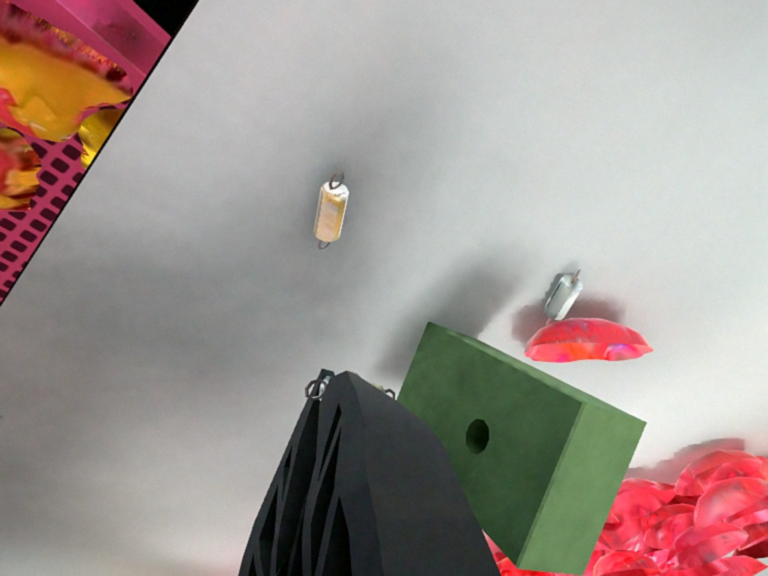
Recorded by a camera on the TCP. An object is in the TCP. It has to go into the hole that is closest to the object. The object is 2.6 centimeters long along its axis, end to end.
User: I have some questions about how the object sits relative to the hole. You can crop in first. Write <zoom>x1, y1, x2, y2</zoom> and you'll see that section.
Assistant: <zoom>270, 290, 530, 550</zoom>
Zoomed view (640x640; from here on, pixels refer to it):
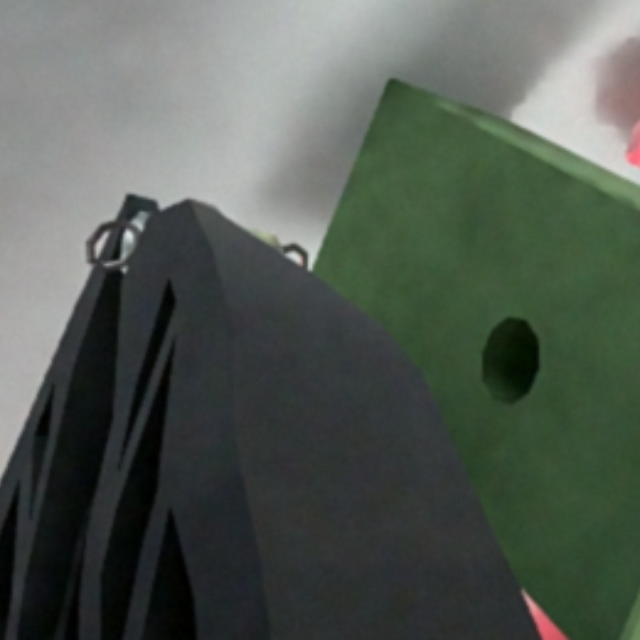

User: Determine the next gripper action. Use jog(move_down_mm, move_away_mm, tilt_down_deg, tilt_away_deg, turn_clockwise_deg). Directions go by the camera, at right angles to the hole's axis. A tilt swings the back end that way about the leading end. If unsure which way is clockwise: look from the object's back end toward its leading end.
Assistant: jog(3.8, -6.1, -6, 5, 0)
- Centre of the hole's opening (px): (509, 360)
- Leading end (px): (307, 270)
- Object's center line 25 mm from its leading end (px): (99, 243)
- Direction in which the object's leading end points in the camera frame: [0.82, 0.23, 0.53]
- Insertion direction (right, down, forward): [0.84, 0.32, 0.43]
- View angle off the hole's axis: 49°
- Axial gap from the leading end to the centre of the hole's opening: 2.46 cm
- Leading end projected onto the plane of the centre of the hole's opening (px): (482, 318)
